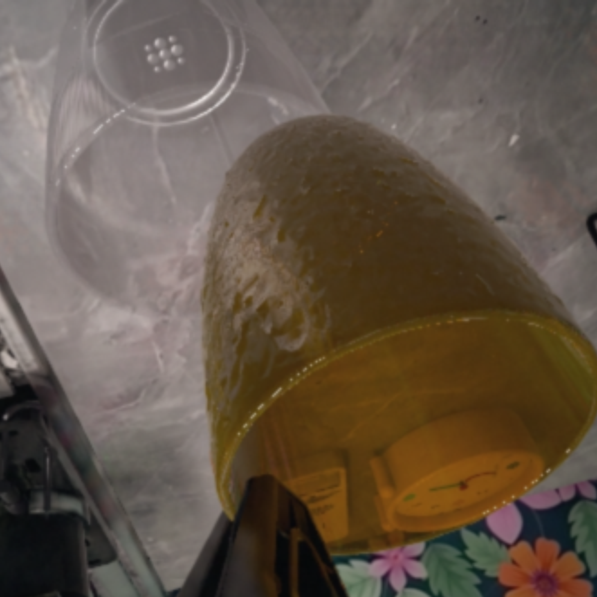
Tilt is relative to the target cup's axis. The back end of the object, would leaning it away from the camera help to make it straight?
Yes
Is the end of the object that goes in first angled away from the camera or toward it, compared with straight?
away
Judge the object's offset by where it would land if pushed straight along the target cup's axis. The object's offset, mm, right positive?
27.4 mm
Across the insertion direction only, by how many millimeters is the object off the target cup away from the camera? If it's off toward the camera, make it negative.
-3.1 mm
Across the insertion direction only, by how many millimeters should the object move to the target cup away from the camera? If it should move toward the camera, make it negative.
+3.1 mm
